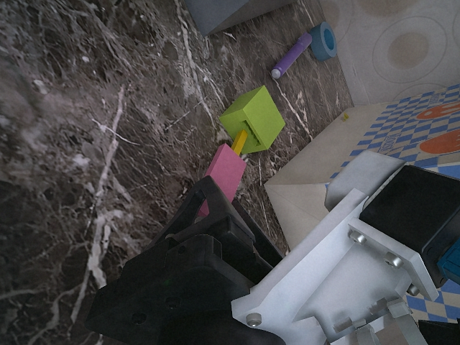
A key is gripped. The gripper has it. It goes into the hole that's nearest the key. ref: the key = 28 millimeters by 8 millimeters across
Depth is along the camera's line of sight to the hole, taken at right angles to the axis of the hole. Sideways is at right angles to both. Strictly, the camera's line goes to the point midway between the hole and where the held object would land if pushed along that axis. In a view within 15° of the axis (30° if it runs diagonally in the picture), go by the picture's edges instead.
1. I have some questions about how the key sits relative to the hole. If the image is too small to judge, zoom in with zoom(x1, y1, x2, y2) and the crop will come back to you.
zoom(170, 100, 280, 210)
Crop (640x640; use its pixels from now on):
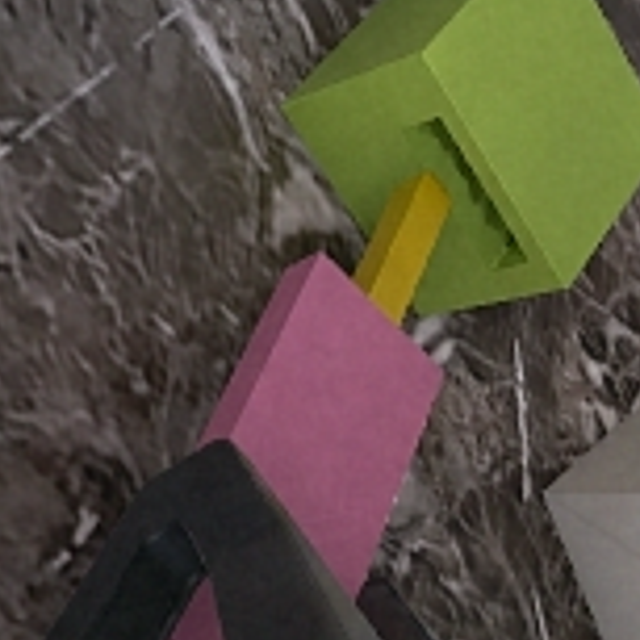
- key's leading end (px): [428, 183]
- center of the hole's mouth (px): [465, 196]
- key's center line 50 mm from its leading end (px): [325, 415]
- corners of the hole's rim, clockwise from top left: [399, 129], [439, 116], [530, 262], [489, 271]
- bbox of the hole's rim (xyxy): [399, 116, 530, 271]
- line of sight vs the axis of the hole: 47°
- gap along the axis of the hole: 1 mm
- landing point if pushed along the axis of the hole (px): [432, 178]
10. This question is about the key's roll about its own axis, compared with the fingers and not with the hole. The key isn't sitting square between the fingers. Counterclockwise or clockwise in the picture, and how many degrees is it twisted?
Counterclockwise, 6°
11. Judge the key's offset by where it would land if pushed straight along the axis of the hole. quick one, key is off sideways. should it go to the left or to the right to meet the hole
to the right
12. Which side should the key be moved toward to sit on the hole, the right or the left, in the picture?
right
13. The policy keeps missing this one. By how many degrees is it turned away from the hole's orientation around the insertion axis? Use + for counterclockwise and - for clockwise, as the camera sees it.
6°
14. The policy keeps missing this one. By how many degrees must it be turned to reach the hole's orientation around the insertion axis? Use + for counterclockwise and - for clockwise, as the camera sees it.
-6°
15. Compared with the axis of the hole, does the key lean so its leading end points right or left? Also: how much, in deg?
left, 11°
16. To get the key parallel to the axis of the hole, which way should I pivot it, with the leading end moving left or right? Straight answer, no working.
right
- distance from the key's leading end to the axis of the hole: 6 mm
